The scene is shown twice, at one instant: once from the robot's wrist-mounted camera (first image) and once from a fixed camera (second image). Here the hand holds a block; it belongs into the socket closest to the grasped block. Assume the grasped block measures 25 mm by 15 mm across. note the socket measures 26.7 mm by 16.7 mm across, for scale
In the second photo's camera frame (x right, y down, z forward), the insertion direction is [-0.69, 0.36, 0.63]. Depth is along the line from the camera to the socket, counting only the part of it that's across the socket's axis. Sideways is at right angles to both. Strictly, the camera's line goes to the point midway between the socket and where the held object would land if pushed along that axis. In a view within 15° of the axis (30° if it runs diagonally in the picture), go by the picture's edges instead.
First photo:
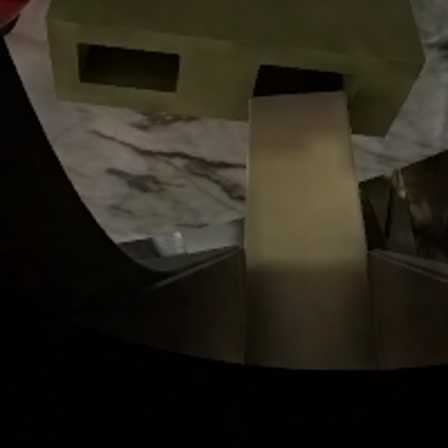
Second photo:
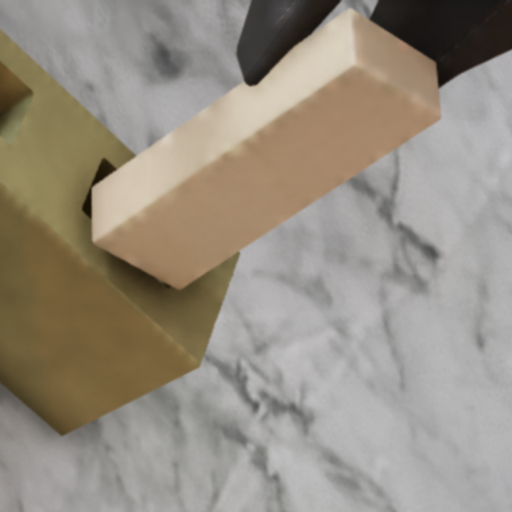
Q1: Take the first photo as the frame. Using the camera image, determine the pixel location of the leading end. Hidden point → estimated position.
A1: (299, 111)
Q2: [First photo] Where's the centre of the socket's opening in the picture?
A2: (305, 89)
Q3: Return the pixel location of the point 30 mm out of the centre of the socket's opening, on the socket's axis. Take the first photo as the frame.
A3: (312, 199)
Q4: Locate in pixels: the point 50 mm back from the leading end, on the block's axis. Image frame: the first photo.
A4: (310, 311)
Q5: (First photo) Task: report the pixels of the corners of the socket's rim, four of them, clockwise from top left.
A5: (260, 63), (363, 75), (346, 112), (250, 101)
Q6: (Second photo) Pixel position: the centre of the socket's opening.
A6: (136, 223)
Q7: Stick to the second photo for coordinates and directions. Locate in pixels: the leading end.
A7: (134, 239)
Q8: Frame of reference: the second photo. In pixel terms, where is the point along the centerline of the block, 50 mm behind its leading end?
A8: (305, 124)
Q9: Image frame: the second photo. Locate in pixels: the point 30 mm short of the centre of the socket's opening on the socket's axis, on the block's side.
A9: (235, 168)
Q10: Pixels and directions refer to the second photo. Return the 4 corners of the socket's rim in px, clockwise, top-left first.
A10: (103, 156), (189, 236), (169, 290), (81, 209)
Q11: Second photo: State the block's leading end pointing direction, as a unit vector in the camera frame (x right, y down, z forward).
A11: [-0.69, 0.44, 0.57]
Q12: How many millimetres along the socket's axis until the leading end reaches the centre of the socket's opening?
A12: 2.5 mm
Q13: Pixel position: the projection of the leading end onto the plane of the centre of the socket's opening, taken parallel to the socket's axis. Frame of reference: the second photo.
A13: (126, 244)
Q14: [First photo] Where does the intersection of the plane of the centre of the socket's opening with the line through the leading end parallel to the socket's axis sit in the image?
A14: (298, 103)
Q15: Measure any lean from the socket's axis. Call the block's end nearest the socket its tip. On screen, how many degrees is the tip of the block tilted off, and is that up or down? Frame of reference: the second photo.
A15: 4°, down
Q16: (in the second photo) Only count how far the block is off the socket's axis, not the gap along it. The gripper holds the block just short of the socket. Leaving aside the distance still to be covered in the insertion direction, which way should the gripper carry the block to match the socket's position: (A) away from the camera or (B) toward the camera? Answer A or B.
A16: A
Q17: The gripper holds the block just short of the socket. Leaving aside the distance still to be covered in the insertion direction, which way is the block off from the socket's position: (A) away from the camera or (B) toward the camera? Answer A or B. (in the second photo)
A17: B
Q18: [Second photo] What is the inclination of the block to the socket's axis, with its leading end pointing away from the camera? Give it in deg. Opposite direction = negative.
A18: -5
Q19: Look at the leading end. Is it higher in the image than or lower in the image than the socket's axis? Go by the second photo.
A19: Lower
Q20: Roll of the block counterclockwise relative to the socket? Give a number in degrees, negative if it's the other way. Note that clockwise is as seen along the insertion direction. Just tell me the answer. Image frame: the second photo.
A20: 17
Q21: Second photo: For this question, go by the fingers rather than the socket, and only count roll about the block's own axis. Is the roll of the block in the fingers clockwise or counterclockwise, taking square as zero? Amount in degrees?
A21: Counterclockwise, 5 deg
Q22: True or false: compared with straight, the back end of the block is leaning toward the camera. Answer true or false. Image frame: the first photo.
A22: true
